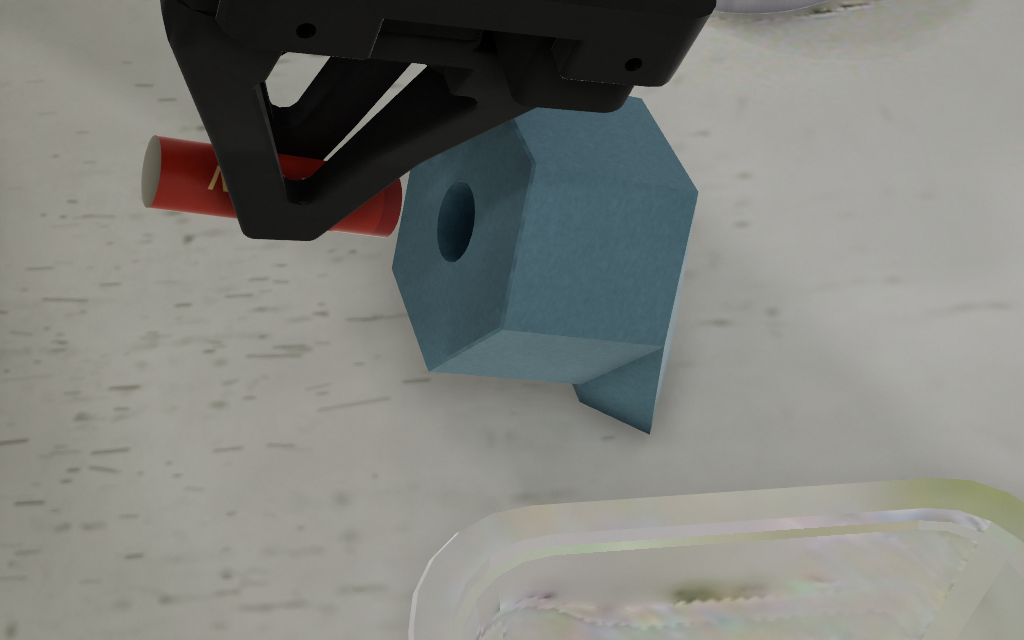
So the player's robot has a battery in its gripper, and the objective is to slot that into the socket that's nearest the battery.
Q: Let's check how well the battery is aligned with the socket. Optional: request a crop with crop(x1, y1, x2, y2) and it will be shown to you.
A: crop(130, 0, 550, 420)
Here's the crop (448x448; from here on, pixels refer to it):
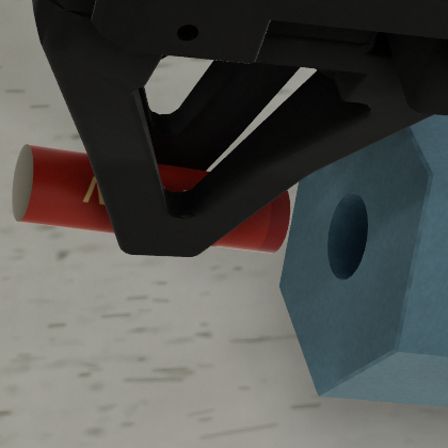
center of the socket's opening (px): (347, 236)
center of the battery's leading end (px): (280, 218)
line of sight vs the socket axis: 64°
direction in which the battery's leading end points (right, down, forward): [0.87, 0.09, 0.49]
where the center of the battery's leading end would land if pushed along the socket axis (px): (357, 229)
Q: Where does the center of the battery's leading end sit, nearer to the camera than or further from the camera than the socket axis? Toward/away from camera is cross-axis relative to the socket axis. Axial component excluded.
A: nearer
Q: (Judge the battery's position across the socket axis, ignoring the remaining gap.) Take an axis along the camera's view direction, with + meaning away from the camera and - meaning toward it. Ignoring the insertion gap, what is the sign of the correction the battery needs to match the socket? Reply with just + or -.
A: +
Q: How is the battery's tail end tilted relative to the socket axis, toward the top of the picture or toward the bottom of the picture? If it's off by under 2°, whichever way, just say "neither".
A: neither
